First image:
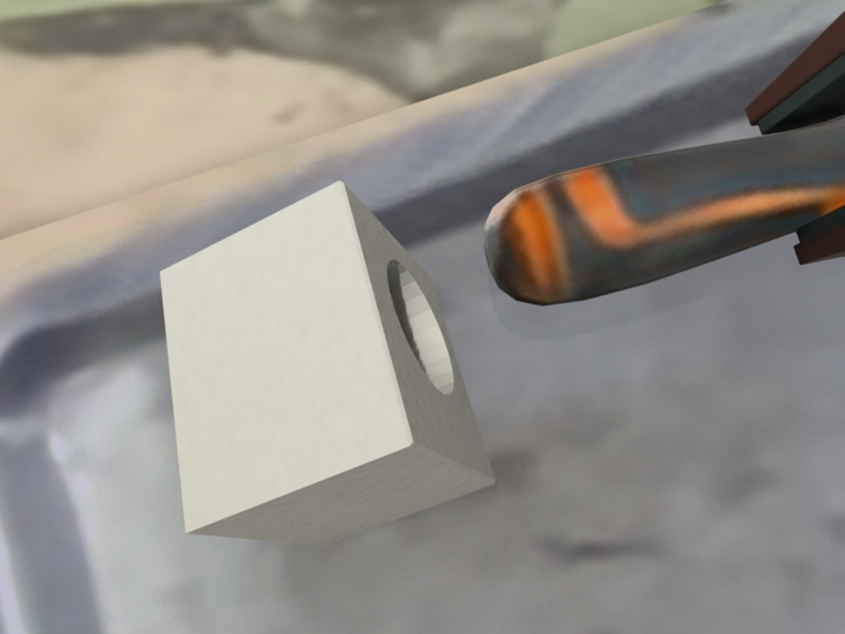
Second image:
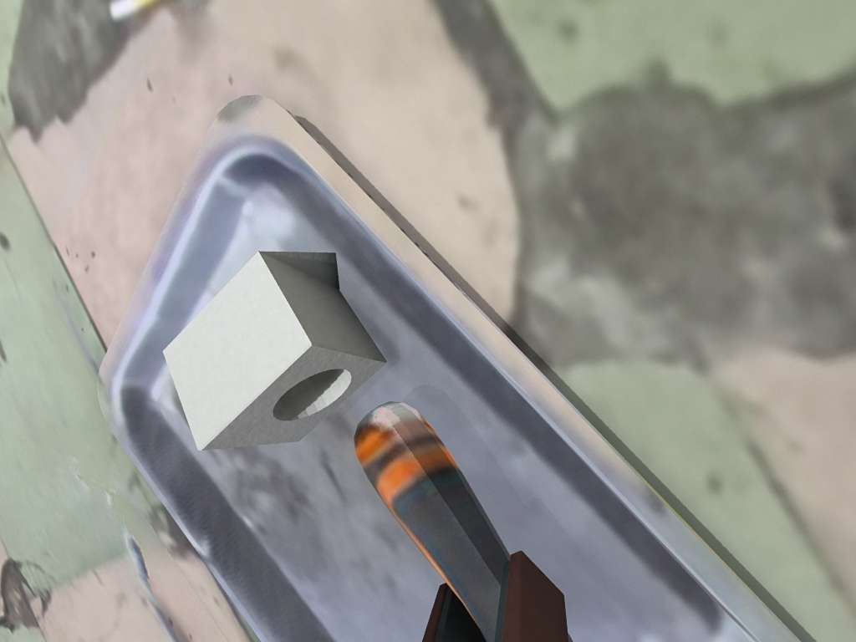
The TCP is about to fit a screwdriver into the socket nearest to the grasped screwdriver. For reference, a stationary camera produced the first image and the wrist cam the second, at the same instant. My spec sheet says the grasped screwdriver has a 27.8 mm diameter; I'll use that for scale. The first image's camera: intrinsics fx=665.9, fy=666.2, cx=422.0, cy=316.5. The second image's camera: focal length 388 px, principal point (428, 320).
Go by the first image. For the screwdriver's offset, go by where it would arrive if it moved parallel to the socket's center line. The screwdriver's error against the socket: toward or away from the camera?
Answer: Away

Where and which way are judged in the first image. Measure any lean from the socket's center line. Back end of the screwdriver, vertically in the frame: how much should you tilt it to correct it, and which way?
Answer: 10°, up

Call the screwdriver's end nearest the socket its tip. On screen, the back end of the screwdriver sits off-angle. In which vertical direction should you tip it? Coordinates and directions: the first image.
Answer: Up

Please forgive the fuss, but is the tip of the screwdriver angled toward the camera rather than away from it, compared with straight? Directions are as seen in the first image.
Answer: Yes

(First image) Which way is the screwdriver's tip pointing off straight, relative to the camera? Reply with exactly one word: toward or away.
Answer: toward

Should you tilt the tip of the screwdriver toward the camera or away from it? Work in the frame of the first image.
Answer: away

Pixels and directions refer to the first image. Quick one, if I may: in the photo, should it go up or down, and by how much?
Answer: Down, 8 mm

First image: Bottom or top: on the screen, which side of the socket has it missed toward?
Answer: top
